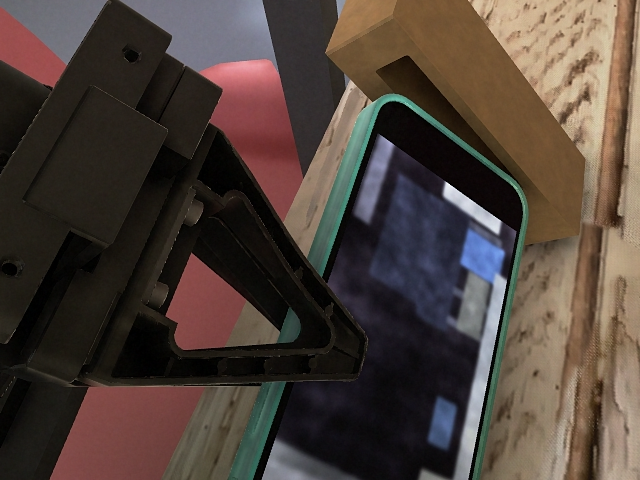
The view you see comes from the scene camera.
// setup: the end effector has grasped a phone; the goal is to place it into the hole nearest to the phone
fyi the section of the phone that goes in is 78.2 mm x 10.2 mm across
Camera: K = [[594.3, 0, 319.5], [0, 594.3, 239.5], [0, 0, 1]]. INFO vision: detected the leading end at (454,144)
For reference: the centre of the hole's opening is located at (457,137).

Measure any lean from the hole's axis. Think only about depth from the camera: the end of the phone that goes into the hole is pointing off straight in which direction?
Toward the camera
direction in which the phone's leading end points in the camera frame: [0.30, -0.86, 0.42]
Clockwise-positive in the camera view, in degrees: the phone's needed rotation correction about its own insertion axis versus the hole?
11°
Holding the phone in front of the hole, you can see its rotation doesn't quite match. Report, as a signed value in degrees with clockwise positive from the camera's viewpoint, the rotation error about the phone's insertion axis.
-11 degrees
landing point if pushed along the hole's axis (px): (455,136)
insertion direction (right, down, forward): [0.28, -0.83, 0.48]
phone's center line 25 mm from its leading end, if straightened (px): (442,198)
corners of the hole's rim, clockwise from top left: (374,71), (407,54), (530,195), (497,203)
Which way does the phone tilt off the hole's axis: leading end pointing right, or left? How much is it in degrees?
2 deg right
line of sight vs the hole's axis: 49 deg
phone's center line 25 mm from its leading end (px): (439,200)
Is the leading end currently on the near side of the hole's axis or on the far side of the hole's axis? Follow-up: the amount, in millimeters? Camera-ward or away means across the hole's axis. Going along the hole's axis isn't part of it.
0.4 mm to the near side
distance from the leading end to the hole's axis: 0.9 mm
